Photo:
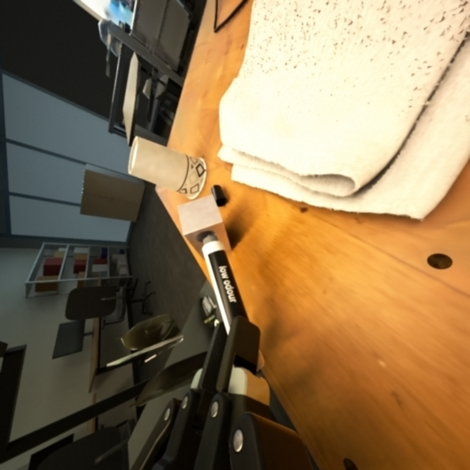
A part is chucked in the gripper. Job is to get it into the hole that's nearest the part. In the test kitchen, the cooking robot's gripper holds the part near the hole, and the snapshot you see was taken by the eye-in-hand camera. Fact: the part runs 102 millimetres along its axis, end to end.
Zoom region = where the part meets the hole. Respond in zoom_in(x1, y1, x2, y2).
zoom_in(120, 210, 230, 320)
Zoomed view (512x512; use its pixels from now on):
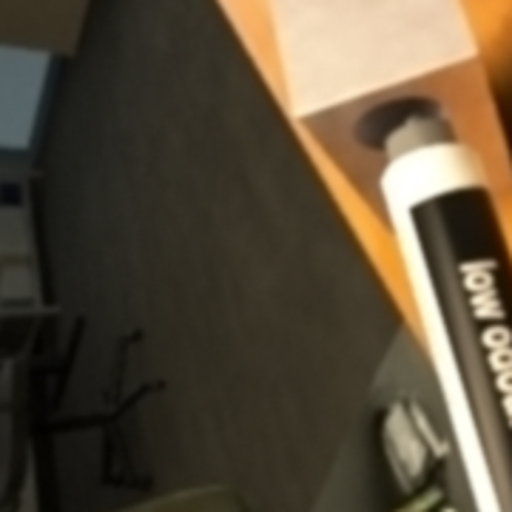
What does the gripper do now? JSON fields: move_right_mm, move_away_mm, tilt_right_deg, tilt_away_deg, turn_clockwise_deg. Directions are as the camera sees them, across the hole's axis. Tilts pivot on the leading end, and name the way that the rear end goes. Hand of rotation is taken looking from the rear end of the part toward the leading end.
{"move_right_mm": -3.0, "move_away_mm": 5.9, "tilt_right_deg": -1, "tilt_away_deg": -7, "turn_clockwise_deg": 0}
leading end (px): (414,116)
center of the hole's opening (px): (400,124)
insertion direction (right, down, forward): [-0.32, -0.81, 0.48]
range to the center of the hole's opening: 15.3 cm
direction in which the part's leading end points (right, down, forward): [-0.34, -0.86, 0.37]
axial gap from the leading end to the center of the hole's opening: 3 mm
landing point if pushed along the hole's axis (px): (410,105)
